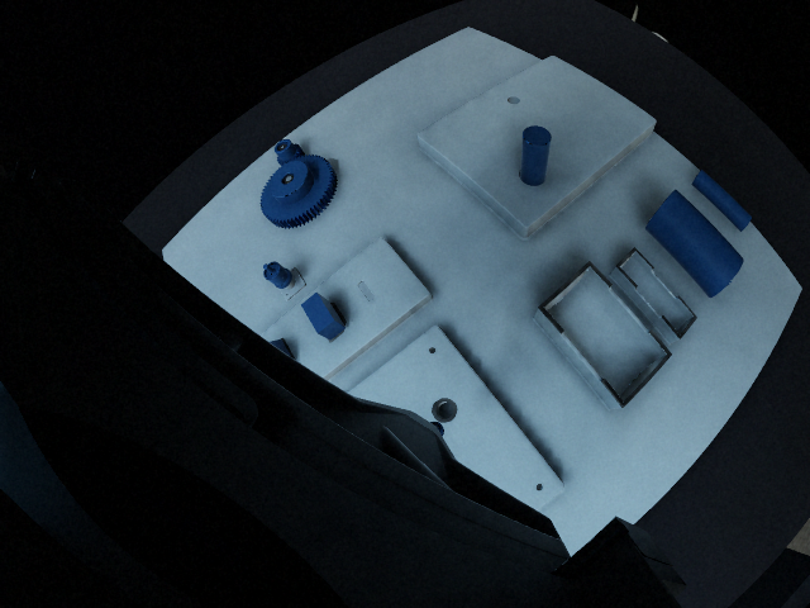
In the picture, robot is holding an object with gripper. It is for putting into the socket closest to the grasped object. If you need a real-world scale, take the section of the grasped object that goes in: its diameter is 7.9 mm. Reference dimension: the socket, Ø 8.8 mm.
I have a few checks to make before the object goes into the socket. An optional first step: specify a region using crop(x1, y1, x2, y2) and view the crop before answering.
crop(380, 360, 510, 490)
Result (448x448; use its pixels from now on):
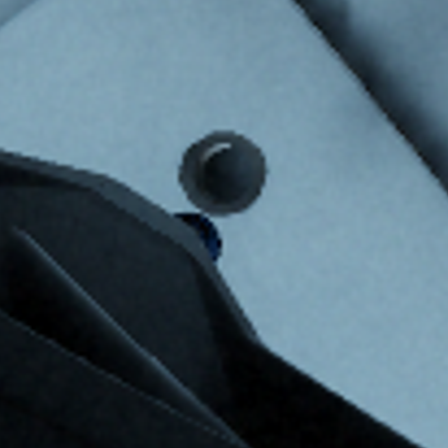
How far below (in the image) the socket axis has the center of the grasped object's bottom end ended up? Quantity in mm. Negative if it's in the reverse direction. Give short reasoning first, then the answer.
Leading end at (191, 244), socket at (223, 174)
Gap along the axis ≈ 33.9 mm
Pushed straight in, it lands at (226, 234)
Its miss has a component of 60.8 px down in the image
Scale that way ≈ 6.73 px/mm
Offset = 60.8 / 6.73 = 9.0 mm
Answer: 9.0
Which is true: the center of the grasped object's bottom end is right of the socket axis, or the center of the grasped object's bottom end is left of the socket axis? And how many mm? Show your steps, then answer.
Leading end at (191, 244), socket at (223, 174)
Gap along the axis ≈ 33.9 mm
Pushed straight in, it lands at (226, 234)
Its miss has a component of 3.1 px right
Scale that way ≈ 6.79 px/mm
Offset = 3.1 / 6.79 = 0.5 mm
Answer: right, 0.5 mm
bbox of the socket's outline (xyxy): [193, 144, 252, 203]
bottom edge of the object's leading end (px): (191, 277)
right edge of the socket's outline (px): (253, 173)
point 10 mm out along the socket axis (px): (213, 173)
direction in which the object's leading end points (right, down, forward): [0.48, 0.24, 0.84]
